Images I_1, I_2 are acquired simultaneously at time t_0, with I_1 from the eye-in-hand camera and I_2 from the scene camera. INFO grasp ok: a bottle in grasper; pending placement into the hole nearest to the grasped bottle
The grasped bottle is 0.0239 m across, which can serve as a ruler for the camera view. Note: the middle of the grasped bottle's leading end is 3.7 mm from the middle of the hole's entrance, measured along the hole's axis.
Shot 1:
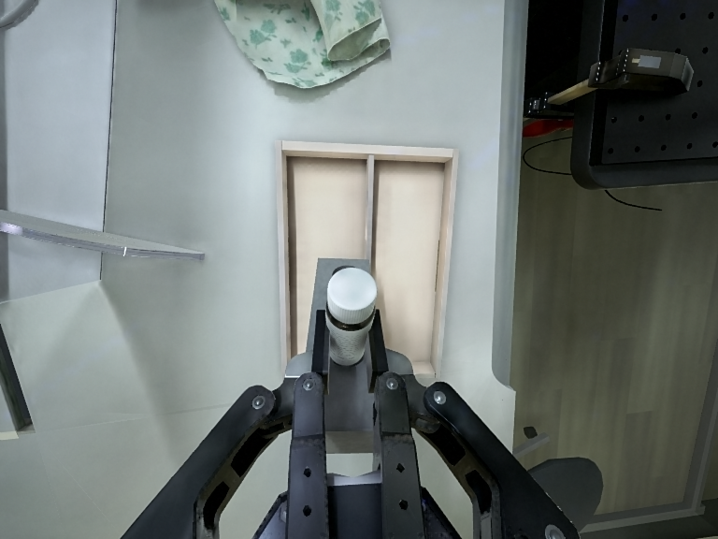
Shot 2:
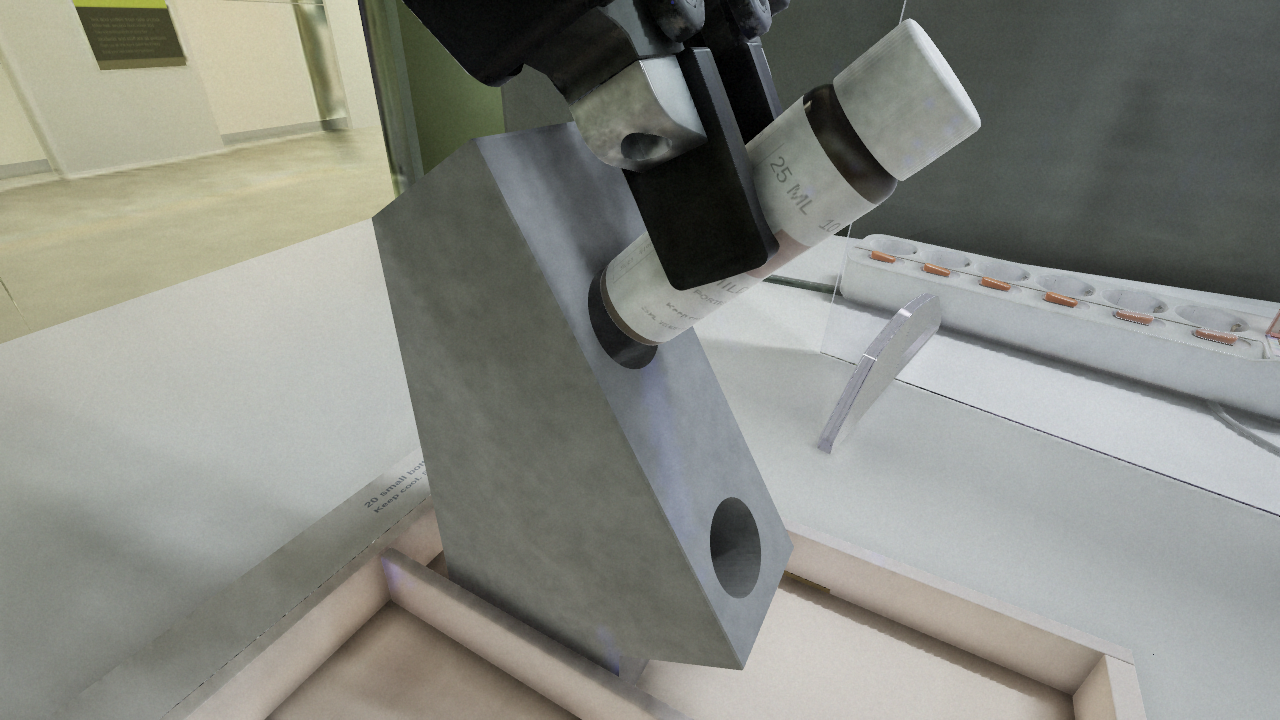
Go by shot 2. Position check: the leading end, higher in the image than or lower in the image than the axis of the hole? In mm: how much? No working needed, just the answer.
Higher, 2.0 mm
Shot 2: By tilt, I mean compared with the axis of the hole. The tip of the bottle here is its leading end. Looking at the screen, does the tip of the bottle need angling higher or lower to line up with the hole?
Higher
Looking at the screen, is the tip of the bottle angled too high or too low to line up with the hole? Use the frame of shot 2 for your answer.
Too low
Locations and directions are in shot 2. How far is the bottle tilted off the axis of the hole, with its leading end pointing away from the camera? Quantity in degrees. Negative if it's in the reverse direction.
2
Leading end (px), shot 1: x=346, y=348
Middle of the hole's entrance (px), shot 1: x=347, y=348
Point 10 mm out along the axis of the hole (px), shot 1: x=347, y=340
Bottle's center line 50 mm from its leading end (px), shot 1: x=349, y=315
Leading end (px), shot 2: x=635, y=305
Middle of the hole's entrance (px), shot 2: x=625, y=317
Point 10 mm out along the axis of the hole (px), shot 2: x=657, y=306
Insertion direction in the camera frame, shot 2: [-0.76, 0.23, 0.61]
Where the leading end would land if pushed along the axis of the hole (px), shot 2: x=623, y=309
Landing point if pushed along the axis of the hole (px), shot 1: x=346, y=351
